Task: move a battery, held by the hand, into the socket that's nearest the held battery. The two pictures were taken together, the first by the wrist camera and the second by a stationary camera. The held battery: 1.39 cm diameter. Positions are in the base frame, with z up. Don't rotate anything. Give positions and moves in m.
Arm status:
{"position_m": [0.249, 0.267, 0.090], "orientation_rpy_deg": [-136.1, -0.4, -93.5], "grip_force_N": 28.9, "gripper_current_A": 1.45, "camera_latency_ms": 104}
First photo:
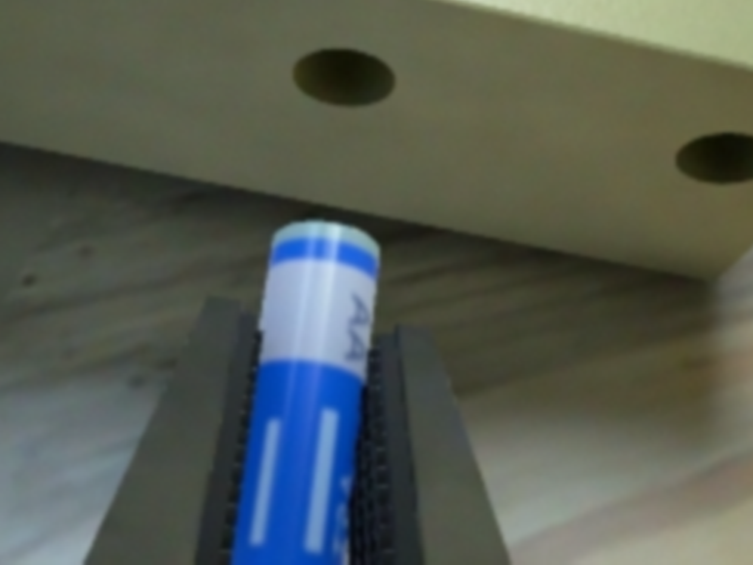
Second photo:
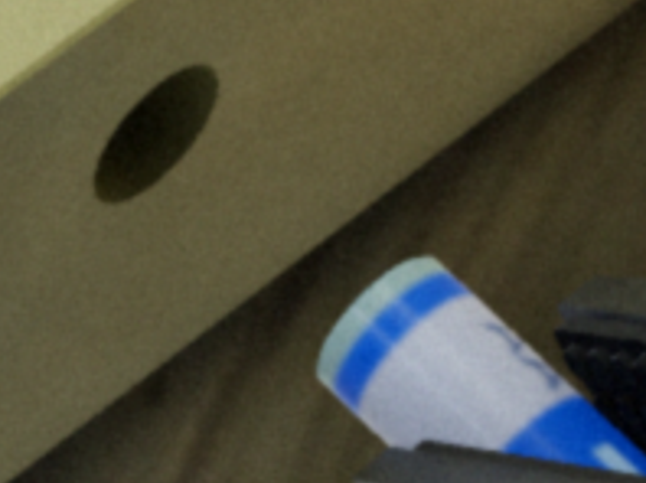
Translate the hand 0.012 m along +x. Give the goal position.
[0.261, 0.267, 0.090]
